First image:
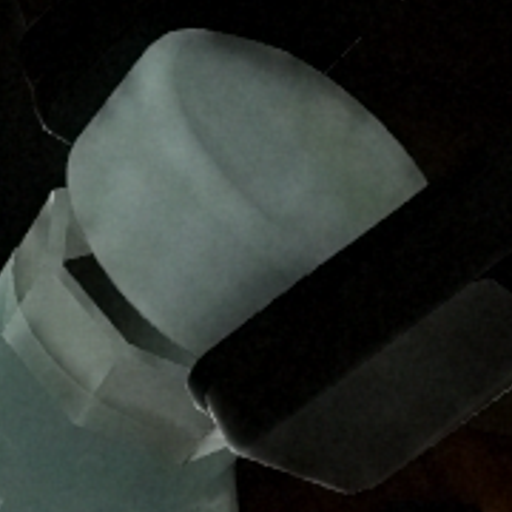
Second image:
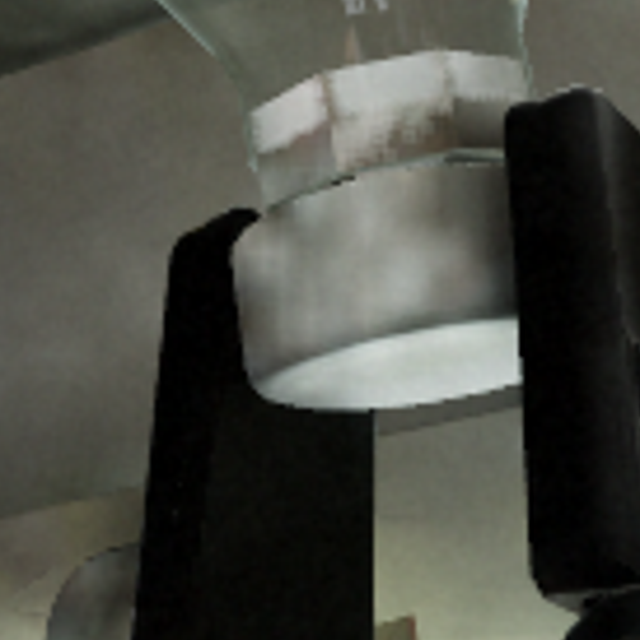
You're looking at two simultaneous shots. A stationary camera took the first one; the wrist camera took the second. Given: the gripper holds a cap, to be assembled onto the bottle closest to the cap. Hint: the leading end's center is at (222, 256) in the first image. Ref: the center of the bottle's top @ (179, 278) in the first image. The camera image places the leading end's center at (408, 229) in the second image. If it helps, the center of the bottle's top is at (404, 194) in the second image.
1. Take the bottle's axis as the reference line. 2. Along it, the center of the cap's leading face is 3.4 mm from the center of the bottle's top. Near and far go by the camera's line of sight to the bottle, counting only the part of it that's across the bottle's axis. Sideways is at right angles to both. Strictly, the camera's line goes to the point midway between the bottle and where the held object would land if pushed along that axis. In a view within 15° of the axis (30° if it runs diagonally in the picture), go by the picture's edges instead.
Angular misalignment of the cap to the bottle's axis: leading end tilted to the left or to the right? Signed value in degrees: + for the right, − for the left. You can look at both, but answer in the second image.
0.6
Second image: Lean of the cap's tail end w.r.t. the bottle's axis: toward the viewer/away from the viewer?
toward
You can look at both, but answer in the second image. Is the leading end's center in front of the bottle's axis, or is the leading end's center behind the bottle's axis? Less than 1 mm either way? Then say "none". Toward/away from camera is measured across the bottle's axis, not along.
in front
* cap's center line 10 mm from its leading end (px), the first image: (297, 170)
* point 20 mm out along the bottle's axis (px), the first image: (307, 92)
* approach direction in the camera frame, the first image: [-0.46, 0.67, 0.58]
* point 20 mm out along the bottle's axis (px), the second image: (450, 429)
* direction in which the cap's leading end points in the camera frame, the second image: [-0.15, -0.92, 0.36]
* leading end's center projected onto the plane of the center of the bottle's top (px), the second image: (401, 189)
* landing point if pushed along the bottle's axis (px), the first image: (201, 286)
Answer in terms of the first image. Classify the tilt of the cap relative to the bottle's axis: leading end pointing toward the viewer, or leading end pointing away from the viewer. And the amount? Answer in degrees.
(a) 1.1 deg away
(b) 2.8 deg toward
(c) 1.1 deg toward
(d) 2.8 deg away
b
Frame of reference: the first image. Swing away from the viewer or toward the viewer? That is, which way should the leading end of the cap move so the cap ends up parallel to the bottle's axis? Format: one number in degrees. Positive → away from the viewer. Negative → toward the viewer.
2.8
